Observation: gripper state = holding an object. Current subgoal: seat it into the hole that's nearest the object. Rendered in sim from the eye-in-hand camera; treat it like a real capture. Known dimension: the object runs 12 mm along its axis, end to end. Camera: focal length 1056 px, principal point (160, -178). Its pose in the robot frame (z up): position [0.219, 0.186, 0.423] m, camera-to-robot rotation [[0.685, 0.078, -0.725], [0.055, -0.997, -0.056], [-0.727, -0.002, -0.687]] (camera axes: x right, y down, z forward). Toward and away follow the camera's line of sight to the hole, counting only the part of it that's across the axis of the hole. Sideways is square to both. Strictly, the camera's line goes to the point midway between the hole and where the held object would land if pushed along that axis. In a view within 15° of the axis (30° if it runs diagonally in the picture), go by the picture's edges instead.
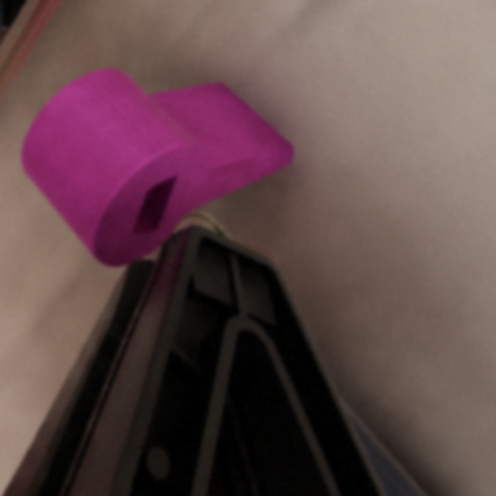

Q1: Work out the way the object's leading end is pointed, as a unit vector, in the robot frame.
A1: [-0.78, 0.58, 0.25]
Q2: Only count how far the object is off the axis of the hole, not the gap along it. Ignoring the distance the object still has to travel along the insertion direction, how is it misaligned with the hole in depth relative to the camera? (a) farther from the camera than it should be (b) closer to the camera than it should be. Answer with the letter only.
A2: b
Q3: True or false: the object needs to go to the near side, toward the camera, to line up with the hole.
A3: False
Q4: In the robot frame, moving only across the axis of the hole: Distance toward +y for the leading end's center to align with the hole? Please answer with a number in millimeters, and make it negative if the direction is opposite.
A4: -1
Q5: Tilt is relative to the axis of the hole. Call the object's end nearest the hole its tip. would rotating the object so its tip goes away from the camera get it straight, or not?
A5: yes
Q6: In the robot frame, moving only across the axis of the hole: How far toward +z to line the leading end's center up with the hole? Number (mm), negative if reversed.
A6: -1
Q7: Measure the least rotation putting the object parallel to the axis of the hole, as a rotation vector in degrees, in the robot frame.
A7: [-5, -14, 15]
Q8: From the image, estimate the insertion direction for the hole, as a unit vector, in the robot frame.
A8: [-0.93, 0.37, 0.00]
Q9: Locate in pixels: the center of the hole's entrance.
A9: (153, 207)
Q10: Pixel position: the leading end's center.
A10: (172, 226)
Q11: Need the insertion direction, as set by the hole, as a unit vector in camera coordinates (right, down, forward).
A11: [-0.62, -0.44, 0.65]
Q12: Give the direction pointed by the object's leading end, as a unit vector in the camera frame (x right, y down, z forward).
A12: [-0.68, -0.64, 0.36]
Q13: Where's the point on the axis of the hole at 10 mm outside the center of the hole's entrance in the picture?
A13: (203, 262)
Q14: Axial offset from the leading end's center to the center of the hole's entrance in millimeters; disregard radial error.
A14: 5 mm
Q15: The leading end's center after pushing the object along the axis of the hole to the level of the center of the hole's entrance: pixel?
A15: (149, 200)
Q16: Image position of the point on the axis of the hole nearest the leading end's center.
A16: (177, 233)
